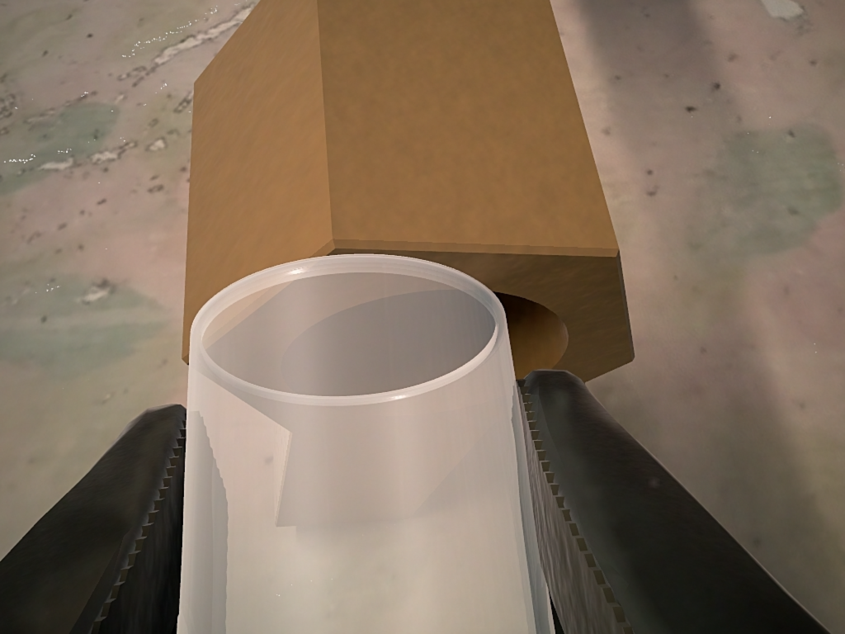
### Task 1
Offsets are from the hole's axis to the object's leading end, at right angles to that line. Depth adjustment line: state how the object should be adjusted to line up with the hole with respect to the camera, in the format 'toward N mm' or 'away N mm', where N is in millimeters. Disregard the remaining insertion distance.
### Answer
away 19 mm

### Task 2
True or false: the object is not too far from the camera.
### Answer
True

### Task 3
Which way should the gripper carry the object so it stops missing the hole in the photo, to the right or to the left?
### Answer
It should carry it to the right.

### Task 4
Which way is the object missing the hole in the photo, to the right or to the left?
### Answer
It's missing it to the left.

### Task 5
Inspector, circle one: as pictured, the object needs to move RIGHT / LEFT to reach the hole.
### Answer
Right
